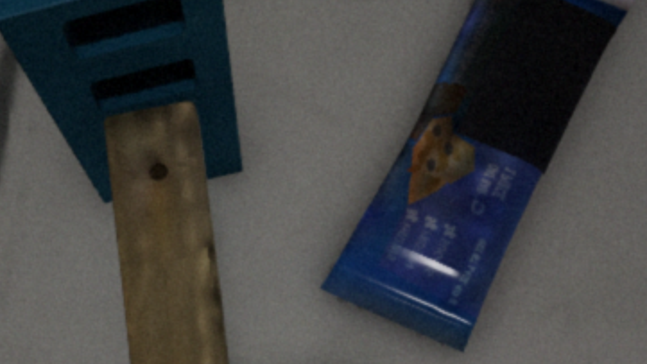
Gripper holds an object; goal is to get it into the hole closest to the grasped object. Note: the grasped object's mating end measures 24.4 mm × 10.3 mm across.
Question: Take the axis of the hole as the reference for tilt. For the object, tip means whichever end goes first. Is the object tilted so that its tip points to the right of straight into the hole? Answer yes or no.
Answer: yes

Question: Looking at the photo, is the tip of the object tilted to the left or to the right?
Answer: To the right.

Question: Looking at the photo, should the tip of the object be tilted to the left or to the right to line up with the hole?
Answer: To the left.

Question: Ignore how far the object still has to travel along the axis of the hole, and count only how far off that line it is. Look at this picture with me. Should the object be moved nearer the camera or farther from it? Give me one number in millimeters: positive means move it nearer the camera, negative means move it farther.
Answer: -6 mm
